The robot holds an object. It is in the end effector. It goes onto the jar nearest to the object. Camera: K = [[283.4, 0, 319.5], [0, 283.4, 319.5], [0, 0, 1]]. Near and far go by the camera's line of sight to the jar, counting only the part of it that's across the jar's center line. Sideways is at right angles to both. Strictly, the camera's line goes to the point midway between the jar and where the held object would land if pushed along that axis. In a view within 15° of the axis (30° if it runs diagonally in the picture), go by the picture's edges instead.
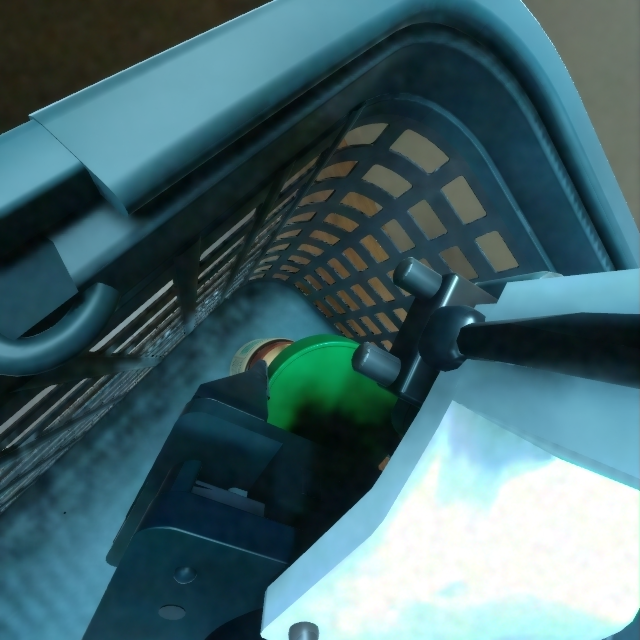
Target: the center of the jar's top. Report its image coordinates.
(290, 378)

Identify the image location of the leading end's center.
(324, 399)

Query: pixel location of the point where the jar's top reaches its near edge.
(255, 367)

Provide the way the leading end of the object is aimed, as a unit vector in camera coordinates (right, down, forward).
[-0.20, -0.07, 0.98]

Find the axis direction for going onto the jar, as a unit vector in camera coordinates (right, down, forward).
[-0.46, 0.07, 0.88]

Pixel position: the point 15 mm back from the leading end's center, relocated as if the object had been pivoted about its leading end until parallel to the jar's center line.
(339, 405)

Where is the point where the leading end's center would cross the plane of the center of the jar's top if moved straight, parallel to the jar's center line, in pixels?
(270, 379)

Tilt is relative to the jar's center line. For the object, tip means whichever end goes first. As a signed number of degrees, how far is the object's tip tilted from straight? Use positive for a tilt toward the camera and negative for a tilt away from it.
-12.3°

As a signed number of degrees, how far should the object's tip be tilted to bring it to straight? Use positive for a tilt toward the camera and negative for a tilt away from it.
+12.3°

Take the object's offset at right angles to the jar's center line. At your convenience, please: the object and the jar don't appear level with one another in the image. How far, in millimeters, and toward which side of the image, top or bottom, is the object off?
Toward the bottom, 5.2 mm

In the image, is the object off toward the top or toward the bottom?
Bottom

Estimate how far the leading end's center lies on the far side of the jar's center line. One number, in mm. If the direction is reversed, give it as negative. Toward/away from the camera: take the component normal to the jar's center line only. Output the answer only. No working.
-14.9

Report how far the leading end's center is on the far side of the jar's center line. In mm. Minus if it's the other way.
-14.9

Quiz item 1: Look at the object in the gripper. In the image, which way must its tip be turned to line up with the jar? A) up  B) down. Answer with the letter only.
B

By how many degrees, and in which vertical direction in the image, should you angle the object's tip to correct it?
13.7° down
